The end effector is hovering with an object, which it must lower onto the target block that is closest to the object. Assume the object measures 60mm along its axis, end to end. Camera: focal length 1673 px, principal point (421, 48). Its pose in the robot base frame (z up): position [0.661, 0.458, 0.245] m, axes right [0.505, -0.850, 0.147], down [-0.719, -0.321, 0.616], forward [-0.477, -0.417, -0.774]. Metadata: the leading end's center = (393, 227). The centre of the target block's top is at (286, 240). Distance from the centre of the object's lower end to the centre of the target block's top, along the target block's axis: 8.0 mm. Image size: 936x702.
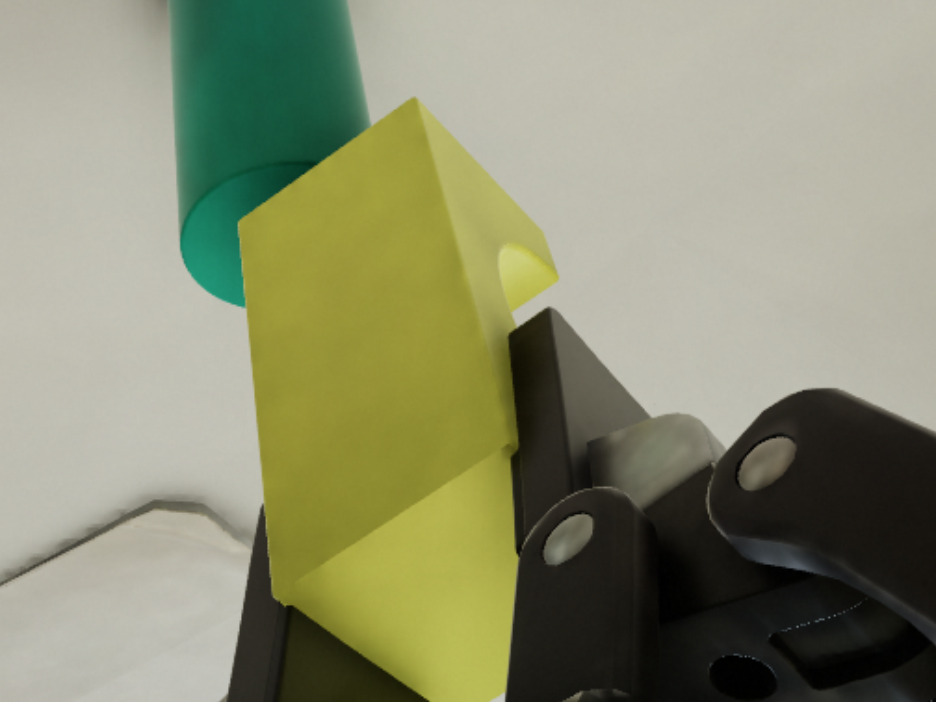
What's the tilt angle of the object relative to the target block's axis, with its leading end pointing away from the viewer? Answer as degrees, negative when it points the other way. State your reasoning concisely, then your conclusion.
Leading end at (393, 227)
50 mm back along its center line: (457, 516)
If it were straight, that would be at (456, 555)
The difference has a component of 35.1 px toward the viewer
At about 5.61 px/mm, that's 35.1 / 5.61 = 6.3 mm
Its rear end leans asin(6.3 / 50) = 7° that way, so its leading end points away from the viewer
Final answer: +7
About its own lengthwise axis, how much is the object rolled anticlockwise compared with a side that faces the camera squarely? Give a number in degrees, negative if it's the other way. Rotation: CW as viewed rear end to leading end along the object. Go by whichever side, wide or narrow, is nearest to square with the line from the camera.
+27
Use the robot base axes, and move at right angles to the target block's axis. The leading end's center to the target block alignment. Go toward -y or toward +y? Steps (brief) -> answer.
Move to the right ≈ -14.3 mm, along [0.58, -0.82, 0.00]
Move away from the viewer ≈ 7.4 mm, along [-0.82, -0.58, 0.00]
y: -14.3 × -0.82 + 7.4 × -0.58 = 7.4 mm
Final answer: +y
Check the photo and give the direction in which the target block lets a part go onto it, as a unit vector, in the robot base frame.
[0.00, 0.00, -1.00]
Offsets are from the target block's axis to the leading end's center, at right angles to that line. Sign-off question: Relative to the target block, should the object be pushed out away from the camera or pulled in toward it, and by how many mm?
Out away from the camera, 7.4 mm
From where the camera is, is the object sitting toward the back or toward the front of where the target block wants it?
front
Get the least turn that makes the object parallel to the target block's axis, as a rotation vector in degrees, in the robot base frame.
[4, -6, 0]
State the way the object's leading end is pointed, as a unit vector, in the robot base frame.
[-0.11, -0.06, -0.99]
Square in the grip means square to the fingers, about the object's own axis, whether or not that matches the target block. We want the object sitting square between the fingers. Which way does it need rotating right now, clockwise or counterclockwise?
It needs rotating counterclockwise, by 2°.
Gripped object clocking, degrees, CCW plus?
-2°
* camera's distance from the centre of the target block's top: 22.9 cm
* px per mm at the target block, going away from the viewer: 5.2
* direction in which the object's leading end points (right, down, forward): [-0.15, -0.51, 0.85]
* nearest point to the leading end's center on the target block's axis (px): (291, 283)
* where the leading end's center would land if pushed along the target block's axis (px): (385, 185)
